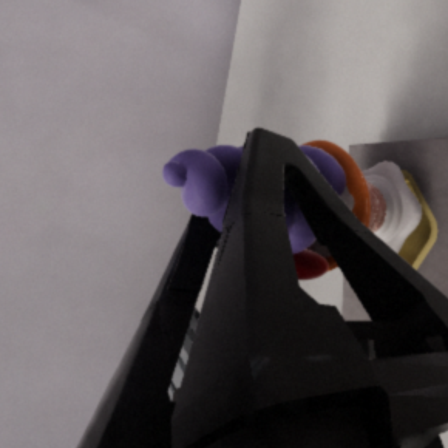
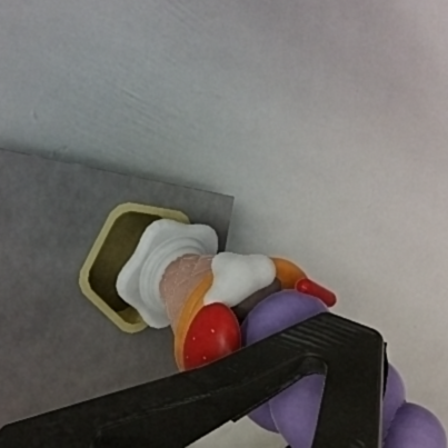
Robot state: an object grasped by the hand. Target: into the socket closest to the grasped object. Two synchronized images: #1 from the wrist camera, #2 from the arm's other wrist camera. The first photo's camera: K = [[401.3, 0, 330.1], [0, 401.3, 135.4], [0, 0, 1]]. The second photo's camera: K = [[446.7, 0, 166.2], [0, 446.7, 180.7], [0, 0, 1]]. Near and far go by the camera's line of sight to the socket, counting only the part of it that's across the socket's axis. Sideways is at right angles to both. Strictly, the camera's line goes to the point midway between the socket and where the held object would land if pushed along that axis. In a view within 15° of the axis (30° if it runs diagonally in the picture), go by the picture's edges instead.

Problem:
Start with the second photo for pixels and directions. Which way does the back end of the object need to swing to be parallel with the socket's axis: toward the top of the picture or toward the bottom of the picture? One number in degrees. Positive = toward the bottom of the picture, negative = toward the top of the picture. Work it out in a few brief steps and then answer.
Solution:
Leading end at (169, 270)
50 mm back along its center line: (263, 339)
If it were straight, that would be at (267, 310)
The difference has a component of 28.6 px toward the bottom of the picture
At about 3.7 px/mm, that's 28.6 / 3.7 = 7.7 mm
Its back end leans asin(7.7 / 50) = 9° that way, so its leading end points toward the top of the picture
So: -9

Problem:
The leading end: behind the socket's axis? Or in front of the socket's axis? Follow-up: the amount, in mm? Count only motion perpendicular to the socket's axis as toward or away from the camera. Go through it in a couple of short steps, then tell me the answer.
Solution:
The second photo: leading end at (169, 270), socket at (144, 265)
The first photo: leading end at (379, 209), socket at (391, 224)
Let g be the gap along the axis, d the offset away from the second photo's camera, and s the offset downward in the second photo
s ≈ -2.1 mm
In the second photo it looks 9.4 mm out along the axis: 0.53 g + 0.84 d + 0.01 s = 9.4
In the first photo it looks 4.8 mm out along the axis: 0.67 g - 0.27 d - 0.69 s = 4.8
Solving: g = 7.6 mm, d = 6.4 mm
So: Behind, 6.4 mm
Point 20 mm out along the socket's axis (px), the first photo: (359, 225)
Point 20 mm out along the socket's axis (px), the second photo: (173, 278)
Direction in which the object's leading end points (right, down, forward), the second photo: [-0.51, -0.22, 0.83]
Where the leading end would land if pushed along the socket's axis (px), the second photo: (159, 265)
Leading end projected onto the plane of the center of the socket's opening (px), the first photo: (391, 209)
